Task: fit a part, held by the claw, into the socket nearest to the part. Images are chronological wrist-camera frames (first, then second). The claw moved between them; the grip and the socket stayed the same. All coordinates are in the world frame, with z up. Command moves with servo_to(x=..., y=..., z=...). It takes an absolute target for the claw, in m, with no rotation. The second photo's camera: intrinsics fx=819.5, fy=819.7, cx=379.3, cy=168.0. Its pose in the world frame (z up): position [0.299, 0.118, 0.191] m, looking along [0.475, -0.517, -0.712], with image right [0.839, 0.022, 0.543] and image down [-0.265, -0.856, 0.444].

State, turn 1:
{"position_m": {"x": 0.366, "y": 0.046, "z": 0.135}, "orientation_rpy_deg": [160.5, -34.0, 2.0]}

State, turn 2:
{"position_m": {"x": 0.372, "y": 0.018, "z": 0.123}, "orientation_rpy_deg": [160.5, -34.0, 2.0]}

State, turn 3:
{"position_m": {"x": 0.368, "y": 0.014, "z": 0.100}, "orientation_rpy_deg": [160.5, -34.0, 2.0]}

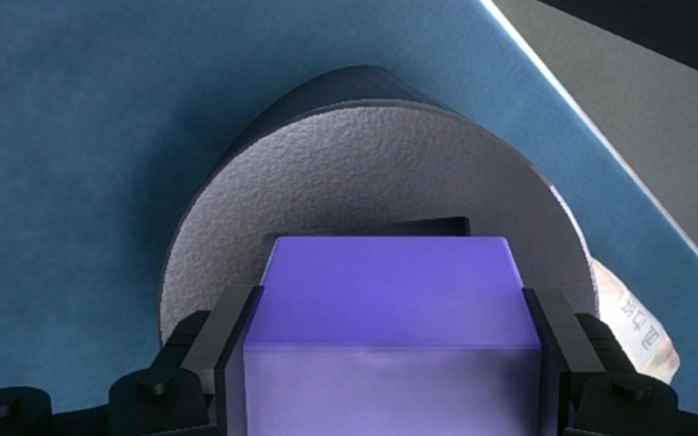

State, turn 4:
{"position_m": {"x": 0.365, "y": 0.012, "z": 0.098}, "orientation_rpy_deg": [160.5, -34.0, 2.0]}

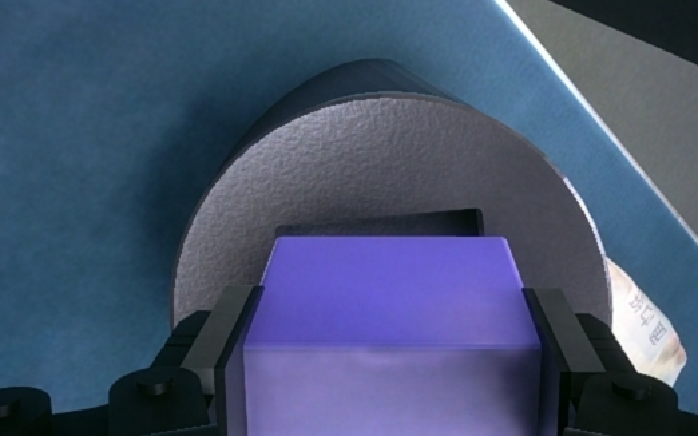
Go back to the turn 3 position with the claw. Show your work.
Now at {"x": 0.365, "y": 0.012, "z": 0.098}
Move by {"x": 0.003, "y": 0.002, "z": 0.002}
x: 0.365 + 0.003 = 0.368
y: 0.012 + 0.002 = 0.014
z: 0.098 + 0.002 = 0.100
Answer: servo_to(x=0.368, y=0.014, z=0.100)
